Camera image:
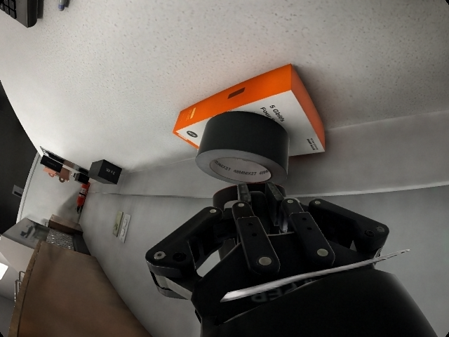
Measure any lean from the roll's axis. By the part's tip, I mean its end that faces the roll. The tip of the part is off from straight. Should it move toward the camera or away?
toward
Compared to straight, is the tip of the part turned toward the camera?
No
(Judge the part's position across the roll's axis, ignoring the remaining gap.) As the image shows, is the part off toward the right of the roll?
Yes
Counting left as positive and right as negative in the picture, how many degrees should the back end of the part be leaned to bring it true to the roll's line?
14°
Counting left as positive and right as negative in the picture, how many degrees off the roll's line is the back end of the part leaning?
-14°
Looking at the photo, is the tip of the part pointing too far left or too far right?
It's pointing too far left.
